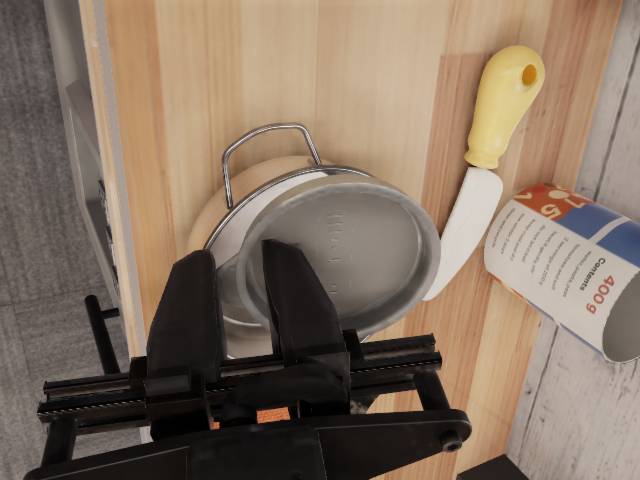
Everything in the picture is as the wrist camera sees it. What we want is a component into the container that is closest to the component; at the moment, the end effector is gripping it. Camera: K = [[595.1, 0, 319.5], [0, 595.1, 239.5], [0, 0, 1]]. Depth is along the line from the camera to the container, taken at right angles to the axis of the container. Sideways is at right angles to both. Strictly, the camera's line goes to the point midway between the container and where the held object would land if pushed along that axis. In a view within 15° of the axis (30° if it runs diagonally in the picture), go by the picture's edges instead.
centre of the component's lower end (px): [335, 255]
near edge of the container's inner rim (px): [239, 210]
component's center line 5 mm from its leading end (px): [338, 265]
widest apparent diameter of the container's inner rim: 236 px
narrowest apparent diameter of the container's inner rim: 177 px
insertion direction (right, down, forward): [-0.45, -0.44, 0.78]
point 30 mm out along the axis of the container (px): [347, 323]
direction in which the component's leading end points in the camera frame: [-0.15, -0.61, 0.78]

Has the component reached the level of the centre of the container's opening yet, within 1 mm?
no
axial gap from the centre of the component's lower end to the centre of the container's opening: 35.0 mm
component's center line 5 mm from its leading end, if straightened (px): [342, 262]

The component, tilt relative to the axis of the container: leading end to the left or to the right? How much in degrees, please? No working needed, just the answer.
right, 19.5°

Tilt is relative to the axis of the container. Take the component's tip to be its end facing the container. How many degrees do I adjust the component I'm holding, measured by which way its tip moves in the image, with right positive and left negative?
-19.5°

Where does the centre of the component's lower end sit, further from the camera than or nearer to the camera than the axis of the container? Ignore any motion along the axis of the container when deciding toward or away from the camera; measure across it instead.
nearer
